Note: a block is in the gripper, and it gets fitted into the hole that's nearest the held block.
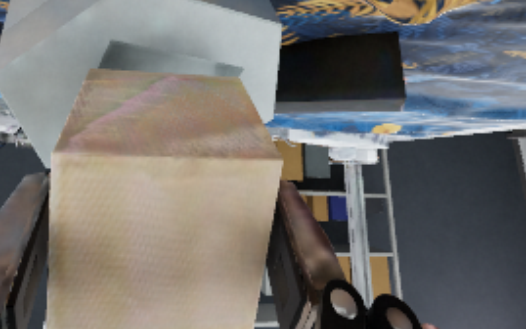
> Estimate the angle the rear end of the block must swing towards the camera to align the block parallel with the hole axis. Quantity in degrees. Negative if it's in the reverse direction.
-26
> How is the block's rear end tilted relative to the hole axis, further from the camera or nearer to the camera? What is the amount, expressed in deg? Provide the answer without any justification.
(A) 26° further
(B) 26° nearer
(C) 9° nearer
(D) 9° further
B
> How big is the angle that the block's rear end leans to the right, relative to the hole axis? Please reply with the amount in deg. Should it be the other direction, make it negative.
-3
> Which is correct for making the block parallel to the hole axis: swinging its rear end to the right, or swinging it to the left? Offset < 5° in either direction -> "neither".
neither
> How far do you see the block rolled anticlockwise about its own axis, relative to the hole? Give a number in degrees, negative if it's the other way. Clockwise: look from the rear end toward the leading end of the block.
16
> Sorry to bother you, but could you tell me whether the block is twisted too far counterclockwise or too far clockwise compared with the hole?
Counterclockwise
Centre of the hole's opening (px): (155, 102)
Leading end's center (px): (160, 140)
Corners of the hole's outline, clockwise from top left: (110, 39), (245, 67), (187, 148), (66, 136)
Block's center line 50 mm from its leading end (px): (162, 232)
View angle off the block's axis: 31°
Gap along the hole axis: 20 mm
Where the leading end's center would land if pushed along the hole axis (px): (155, 102)
